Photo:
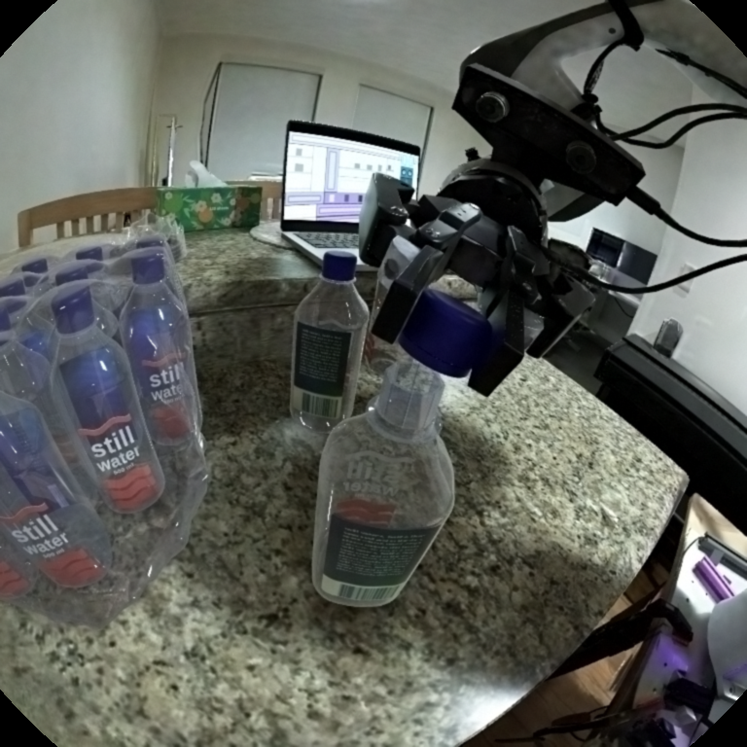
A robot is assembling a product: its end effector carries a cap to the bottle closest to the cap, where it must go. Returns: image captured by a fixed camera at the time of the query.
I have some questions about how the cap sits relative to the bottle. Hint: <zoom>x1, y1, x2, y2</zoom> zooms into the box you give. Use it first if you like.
<zoom>340, 270, 530, 460</zoom>
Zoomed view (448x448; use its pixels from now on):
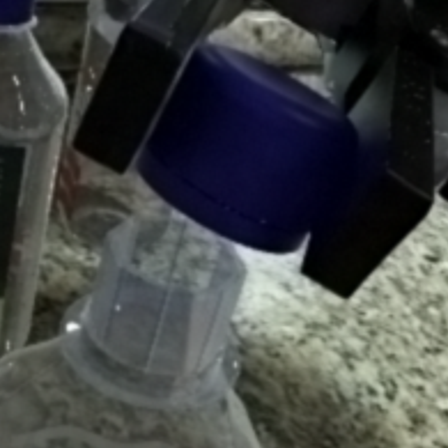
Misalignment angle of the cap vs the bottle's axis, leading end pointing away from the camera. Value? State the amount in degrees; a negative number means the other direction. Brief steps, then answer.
If it were straight, the cap would be seen about 64° from end-on
It's seen about 73° from end-on
Its top leans 73 - 64 = 9° farther from the camera, so its leading end points closer to the camera
So: -9
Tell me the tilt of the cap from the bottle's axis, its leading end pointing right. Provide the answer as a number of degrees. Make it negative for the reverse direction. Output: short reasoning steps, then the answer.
Leading end at (217, 199)
20 mm back along its center line: (280, 85)
If it were straight, that would be at (251, 78)
The difference has a component of 30.3 px right
At about 6.9 px/mm, that's 30.3 / 6.9 = 4.4 mm
Its top leans asin(4.4 / 20) = 13° that way, so its leading end points left
So: -13
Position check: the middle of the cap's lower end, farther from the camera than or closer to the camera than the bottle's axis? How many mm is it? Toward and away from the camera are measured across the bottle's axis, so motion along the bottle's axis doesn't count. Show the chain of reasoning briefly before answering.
Leading end at (217, 199), bottle at (177, 252)
Gap along the axis ≈ 12.2 mm
Pushed straight on, it lands at (198, 264)
Its miss has a component of 6.0 px closer to the camera
Scale that way ≈ 3.19 px/mm
Offset = 6.0 / 3.19 = 1.9 mm
So: 1.9 mm closer
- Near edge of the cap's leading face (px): (213, 233)
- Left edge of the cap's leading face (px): (133, 154)
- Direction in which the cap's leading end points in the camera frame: [-0.41, 0.81, 0.42]
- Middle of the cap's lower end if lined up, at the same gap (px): (195, 186)
